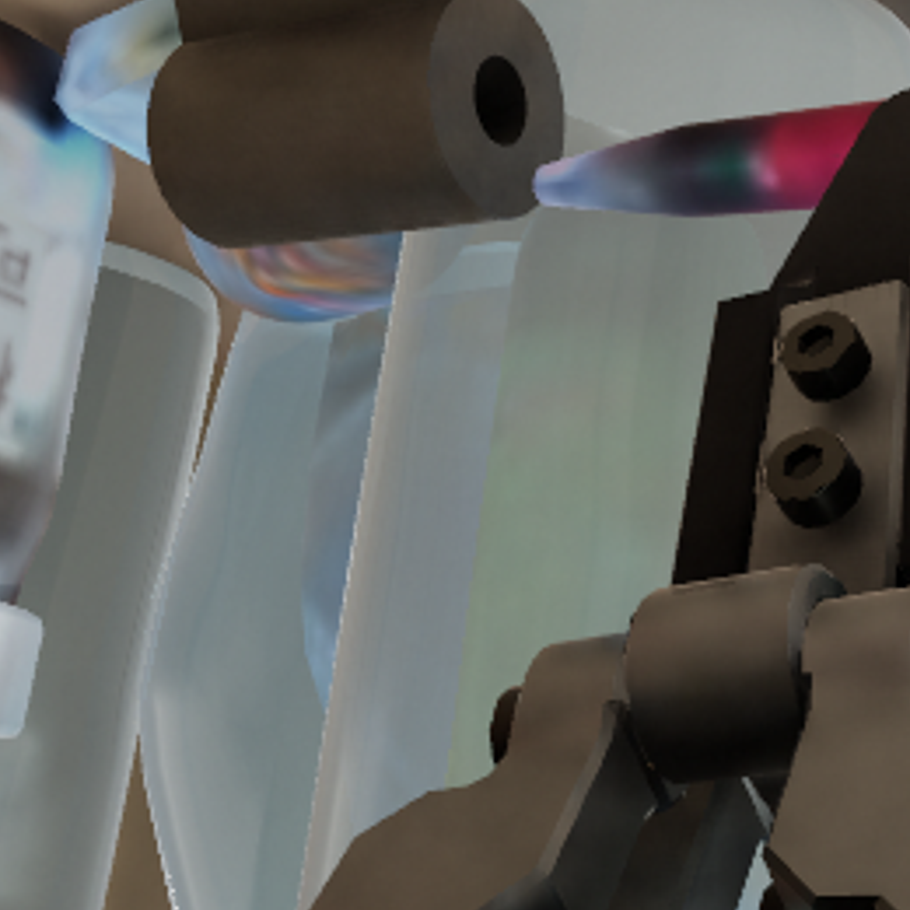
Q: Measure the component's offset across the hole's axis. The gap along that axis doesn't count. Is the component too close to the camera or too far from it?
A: Too close
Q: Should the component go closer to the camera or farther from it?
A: Farther
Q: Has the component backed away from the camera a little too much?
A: No
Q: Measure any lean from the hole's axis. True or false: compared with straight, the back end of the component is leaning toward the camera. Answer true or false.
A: true
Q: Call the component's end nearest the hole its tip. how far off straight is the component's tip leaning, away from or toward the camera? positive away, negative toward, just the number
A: +5.1°
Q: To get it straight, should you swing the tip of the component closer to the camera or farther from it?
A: closer
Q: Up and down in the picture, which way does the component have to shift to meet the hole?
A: Up
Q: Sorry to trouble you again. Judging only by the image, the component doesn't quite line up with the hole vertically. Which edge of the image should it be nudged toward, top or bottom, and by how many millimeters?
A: Top, 9.7 mm
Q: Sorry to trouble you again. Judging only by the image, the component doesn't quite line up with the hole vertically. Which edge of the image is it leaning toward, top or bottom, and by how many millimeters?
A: Bottom, 9.7 mm
